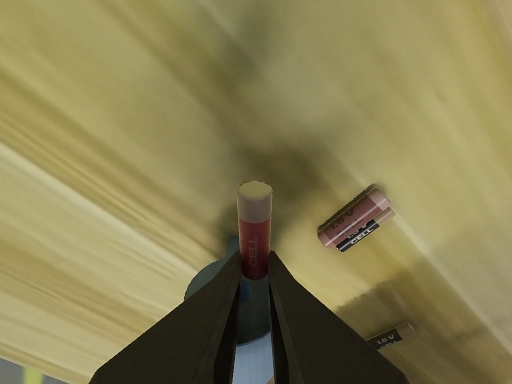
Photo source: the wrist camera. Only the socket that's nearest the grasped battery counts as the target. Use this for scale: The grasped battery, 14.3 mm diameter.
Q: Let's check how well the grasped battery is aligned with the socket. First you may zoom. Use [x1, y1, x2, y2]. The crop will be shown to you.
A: [160, 200, 320, 360]
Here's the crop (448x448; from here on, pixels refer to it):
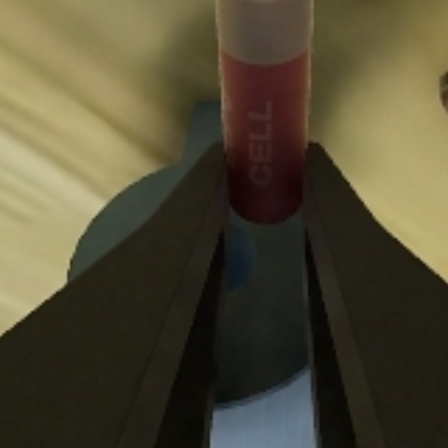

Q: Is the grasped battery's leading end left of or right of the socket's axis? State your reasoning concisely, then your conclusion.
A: Leading end at (265, 196), socket at (212, 256)
Gap along the axis ≈ 13.4 mm
Pushed straight in, it lands at (266, 246)
Its miss has a component of 54.0 px right
Scale that way ≈ 5.12 px/mm
Offset = 54.0 / 5.12 = 10.5 mm
=> Right

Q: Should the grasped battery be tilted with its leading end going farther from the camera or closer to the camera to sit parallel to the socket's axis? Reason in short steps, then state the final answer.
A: Leading end at (265, 196)
30 mm back along its center line: (265, 76)
If it were straight, that would be at (264, 64)
The difference has a component of 11.5 px closer to the camera
At about 3.61 px/mm, that's 11.5 / 3.61 = 3.2 mm
Its rear end leans asin(3.2 / 30) = 6° that way, so its leading end points farther from the camera
=> Closer

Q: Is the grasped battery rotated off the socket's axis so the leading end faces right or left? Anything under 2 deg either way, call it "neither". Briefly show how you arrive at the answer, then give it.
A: Leading end at (265, 196)
30 mm back along its center line: (265, 76)
If it were straight, that would be at (264, 64)
The difference has a component of 1.0 px left
At about 6.13 px/mm, that's 1.0 / 6.13 = 0.2 mm
Its rear end leans asin(0.2 / 30) = 0° that way
=> neither

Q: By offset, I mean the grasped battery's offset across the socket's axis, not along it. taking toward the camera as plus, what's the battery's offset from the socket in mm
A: -1.5 mm

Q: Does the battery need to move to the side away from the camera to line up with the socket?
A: No
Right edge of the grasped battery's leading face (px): (302, 194)
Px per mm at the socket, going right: 5.2
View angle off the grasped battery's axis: 37 deg
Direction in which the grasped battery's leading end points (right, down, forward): [0.00, 0.84, 0.54]
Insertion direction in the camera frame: [0.00, 0.89, 0.45]
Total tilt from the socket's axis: 6 deg
